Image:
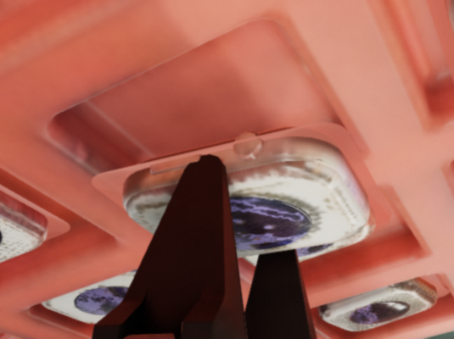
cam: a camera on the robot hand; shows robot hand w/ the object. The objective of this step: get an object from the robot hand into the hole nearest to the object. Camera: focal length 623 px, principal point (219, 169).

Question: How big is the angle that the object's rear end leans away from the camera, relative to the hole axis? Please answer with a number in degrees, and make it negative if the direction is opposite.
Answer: 3
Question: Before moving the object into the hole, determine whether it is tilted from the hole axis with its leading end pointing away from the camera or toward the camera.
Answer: toward
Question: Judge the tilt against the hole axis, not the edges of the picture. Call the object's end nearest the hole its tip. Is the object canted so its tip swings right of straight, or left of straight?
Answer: Right
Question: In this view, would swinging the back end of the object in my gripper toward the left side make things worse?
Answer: Yes
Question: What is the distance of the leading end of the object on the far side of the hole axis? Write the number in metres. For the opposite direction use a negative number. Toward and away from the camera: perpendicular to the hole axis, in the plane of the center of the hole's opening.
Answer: -0.0057
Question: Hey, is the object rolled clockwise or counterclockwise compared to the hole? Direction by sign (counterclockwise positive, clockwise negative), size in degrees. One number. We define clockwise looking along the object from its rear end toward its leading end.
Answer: -3
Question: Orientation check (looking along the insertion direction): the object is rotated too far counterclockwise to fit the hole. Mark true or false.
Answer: False
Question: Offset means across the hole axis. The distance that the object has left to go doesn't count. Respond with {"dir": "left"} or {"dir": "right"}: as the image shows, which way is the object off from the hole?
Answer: {"dir": "right"}
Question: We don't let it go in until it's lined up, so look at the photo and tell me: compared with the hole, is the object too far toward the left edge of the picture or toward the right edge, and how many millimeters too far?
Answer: Toward the right edge, 6.0 mm
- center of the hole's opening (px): (215, 142)
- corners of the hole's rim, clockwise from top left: (31, 125), (275, 9), (370, 155), (176, 226)
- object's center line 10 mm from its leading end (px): (247, 226)
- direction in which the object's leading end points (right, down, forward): [0.02, -0.87, 0.49]
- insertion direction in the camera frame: [-0.10, -0.83, 0.55]
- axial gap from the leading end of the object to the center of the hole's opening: 0.0159 m
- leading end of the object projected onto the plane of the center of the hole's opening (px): (238, 123)
